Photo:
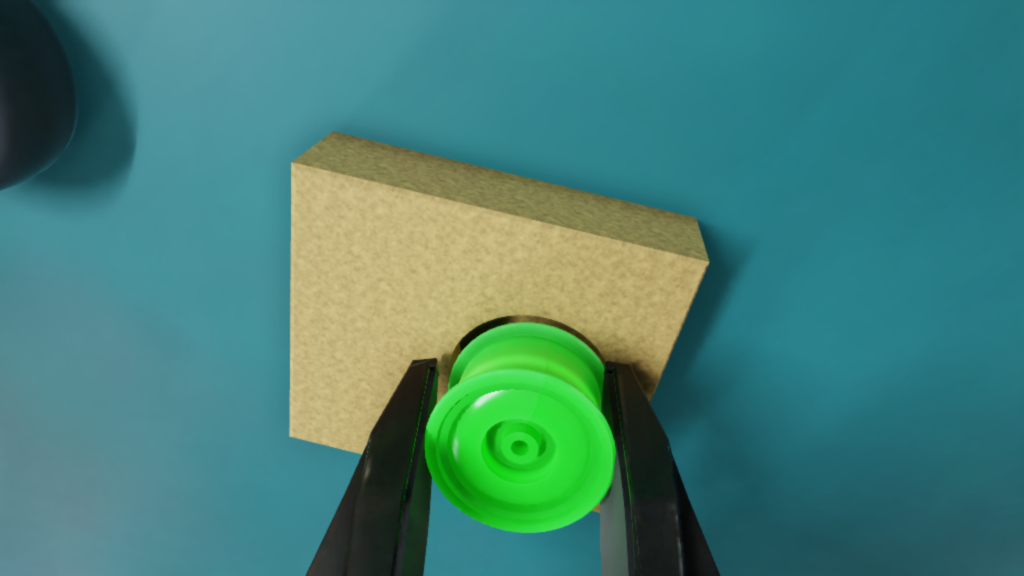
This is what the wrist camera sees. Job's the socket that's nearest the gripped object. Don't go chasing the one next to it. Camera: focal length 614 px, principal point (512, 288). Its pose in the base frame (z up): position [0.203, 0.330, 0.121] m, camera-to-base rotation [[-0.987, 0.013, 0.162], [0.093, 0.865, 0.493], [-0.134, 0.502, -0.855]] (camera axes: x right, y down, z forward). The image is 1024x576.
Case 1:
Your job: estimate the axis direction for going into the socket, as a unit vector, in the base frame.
[0.00, 0.00, -1.00]

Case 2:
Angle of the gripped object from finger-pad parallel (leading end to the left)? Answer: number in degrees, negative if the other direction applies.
-5

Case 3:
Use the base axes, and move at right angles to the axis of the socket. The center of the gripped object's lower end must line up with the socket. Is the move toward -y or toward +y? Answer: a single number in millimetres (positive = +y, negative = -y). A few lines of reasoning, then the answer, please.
Move to the right ≈ -0.7 mm, along [-0.98, 0.21, 0.00]
Move further from the camera ≈ -0.2 mm, along [0.21, 0.98, 0.00]
y: -0.7 × 0.21 + -0.2 × 0.98 = -0.3 mm
So: -0.3

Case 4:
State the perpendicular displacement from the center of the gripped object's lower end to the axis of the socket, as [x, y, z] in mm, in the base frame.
[0.7, -0.4, 0.0]

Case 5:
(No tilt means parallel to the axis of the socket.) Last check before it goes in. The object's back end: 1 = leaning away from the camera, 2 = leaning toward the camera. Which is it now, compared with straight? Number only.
2

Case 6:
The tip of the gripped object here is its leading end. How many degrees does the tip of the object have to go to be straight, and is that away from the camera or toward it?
10°, toward the camera

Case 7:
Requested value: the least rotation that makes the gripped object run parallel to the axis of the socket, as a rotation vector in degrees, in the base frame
[-10, 1, 0]

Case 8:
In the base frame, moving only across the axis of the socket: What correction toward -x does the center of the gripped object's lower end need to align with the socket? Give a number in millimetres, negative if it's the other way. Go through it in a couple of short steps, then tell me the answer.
Move to the right ≈ -0.7 mm, along [-0.98, 0.21, 0.00]
Move further from the camera ≈ -0.2 mm, along [0.21, 0.98, 0.00]
x: -0.7 × -0.98 + -0.2 × 0.21 = 0.6 mm
So: -0.6

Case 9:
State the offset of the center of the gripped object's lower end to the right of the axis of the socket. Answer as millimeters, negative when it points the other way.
0.7

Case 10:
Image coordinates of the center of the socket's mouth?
(528, 384)

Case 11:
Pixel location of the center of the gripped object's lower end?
(529, 396)

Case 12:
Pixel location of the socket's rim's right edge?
(609, 398)

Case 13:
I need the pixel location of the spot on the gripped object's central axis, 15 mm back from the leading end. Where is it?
(521, 438)

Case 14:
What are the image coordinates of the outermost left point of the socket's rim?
(447, 369)

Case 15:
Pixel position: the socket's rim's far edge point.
(518, 443)

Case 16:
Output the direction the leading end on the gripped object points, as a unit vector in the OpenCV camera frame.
[0.13, -0.35, 0.93]

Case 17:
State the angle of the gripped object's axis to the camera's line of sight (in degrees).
31

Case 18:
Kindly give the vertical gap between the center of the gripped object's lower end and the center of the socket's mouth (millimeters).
3.6

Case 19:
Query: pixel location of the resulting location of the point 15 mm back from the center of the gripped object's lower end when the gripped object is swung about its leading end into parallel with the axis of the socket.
(520, 449)

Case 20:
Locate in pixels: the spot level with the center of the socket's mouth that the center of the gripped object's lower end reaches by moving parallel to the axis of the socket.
(531, 385)
